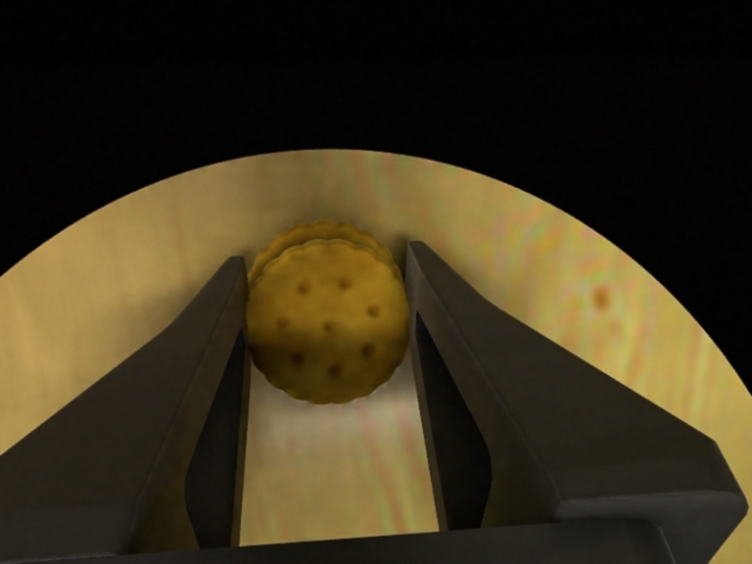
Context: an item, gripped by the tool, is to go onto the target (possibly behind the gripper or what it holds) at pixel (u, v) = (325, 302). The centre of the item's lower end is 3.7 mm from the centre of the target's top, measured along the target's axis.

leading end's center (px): (328, 319)
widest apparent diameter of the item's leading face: 165 px
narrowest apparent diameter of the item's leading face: 158 px
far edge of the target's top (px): (334, 375)
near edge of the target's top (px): (317, 223)
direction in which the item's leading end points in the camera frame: [-0.11, -0.19, 0.97]
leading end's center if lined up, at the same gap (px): (326, 307)
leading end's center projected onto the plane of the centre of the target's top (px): (328, 313)
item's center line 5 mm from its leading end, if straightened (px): (329, 327)

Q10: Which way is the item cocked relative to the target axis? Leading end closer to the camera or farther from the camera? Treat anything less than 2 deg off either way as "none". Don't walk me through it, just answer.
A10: farther

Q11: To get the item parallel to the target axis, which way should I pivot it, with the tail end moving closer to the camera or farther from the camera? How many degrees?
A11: farther, 4 deg

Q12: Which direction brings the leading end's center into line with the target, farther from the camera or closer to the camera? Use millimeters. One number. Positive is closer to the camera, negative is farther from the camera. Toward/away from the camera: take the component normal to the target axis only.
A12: 2.6
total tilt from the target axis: 4 deg
